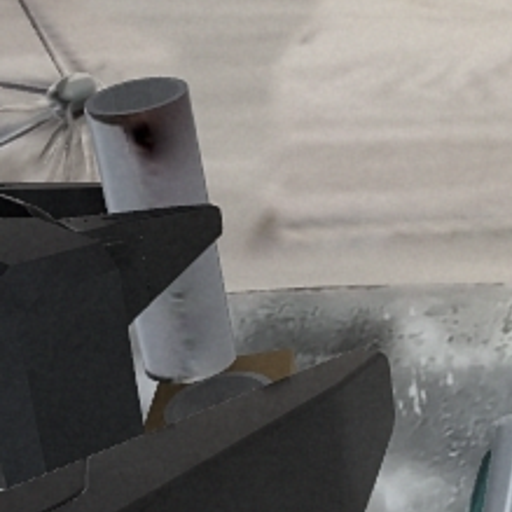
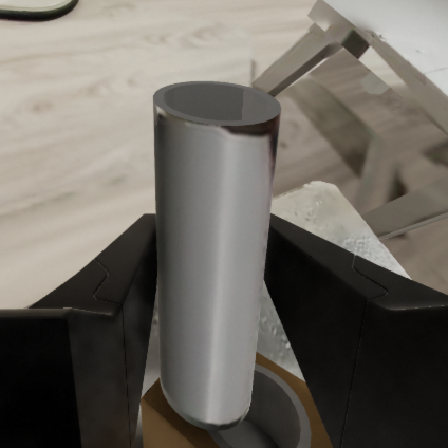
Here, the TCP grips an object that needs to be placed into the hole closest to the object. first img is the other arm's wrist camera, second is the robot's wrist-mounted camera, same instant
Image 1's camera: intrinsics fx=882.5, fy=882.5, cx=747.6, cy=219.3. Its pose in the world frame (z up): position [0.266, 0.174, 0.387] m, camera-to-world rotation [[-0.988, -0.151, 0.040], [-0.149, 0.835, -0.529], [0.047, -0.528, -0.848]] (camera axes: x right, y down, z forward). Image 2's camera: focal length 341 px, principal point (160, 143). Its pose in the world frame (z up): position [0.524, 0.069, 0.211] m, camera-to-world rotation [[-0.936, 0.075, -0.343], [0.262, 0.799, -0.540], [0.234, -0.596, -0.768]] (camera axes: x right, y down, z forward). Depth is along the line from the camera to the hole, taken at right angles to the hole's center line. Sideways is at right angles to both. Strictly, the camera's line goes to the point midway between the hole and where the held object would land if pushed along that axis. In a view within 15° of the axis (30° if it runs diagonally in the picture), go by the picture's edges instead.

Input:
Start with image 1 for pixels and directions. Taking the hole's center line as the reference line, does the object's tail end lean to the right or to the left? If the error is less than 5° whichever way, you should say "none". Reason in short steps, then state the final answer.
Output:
Leading end at (191, 362)
50 mm back along its center line: (166, 238)
If it were straight, that would be at (166, 238)
The difference has a component of 0.3 px to the left
At about 3.42 px/mm, that's 0.3 / 3.42 = 0.1 mm
Its tail end leans asin(0.1 / 50) = 0° that way
Final answer: none
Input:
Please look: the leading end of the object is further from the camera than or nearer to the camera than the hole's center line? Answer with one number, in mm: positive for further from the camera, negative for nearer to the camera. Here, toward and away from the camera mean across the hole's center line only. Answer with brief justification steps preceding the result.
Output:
Image 1: leading end at (191, 362), hole at (220, 400)
Image 2: leading end at (203, 383), hole at (250, 408)
Let g be the gap along the axis, d the offset away from image 1's camera, and s the offset to the right in image 1
s ≈ -6.5 mm
In image 1 it looks 16.2 mm out along the axis: 0.86 g + 0.5 d + 0.01 s = 16.2
In image 2 it looks -16.3 mm across the axis (right is positive): -0.98 d + 0.2 s = -16.3
Solving: g = 10.0 mm, d = 15.3 mm
Final answer: +15.3
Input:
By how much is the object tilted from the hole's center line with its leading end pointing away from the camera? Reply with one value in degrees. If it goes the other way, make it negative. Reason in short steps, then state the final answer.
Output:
If it were straight, the object would be seen about 62° from end-on
It's seen about 61° from end-on
Its tail end leans 62 - 61 = 1° nearer to the camera, so its leading end points further from the camera
Final answer: +1
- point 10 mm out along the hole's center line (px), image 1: (215, 376)
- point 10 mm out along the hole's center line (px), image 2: (252, 388)
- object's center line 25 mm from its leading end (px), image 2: (205, 329)
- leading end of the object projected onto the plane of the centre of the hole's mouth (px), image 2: (203, 403)
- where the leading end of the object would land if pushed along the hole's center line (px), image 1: (195, 384)
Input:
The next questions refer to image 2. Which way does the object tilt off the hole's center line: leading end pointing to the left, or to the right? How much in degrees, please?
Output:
1° left
